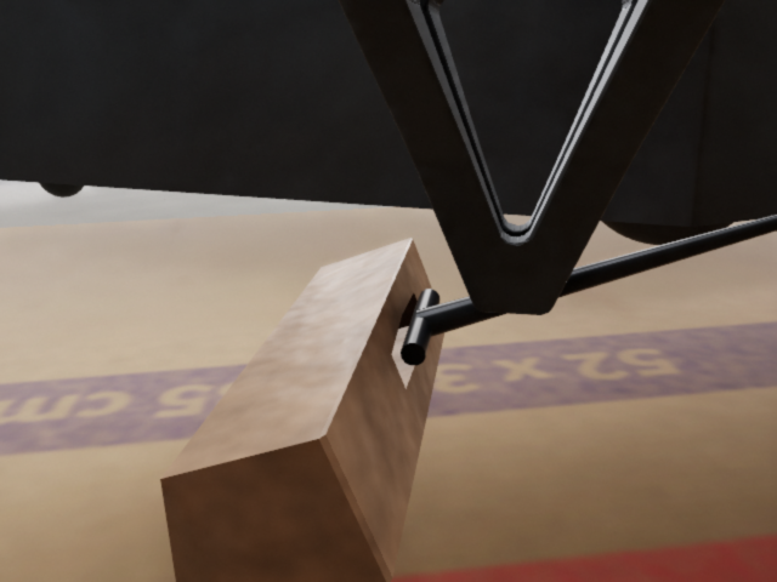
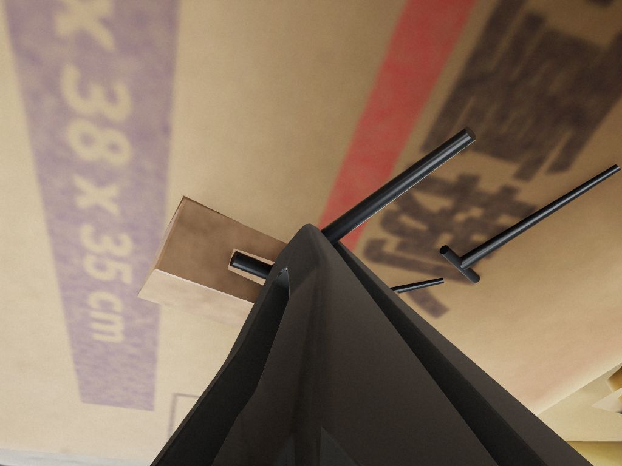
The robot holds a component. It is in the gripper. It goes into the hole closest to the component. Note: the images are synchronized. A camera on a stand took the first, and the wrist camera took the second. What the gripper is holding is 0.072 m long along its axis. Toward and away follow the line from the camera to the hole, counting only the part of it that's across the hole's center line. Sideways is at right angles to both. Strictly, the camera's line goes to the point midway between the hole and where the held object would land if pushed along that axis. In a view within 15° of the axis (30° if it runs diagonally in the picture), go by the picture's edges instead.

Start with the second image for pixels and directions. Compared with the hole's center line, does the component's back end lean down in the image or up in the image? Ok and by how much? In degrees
0 degrees
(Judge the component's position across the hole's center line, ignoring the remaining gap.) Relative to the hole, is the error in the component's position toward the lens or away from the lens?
Toward the lens
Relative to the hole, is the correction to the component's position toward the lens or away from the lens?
Away from the lens
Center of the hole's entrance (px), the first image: [410, 336]
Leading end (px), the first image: [411, 327]
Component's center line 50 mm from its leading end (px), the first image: [660, 255]
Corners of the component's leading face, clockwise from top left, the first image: [416, 293], [422, 310], [405, 367], [397, 347]
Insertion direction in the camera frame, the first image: [-0.92, 0.28, 0.28]
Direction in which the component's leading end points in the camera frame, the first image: [-0.92, 0.28, 0.27]
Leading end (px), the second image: [271, 277]
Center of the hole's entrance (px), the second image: [275, 276]
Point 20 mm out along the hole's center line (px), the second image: [309, 252]
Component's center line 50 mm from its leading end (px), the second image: [379, 199]
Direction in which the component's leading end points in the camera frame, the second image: [-0.54, 0.42, 0.73]
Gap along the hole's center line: 0.4 mm
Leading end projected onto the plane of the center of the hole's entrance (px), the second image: [270, 277]
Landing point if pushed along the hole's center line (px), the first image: [409, 327]
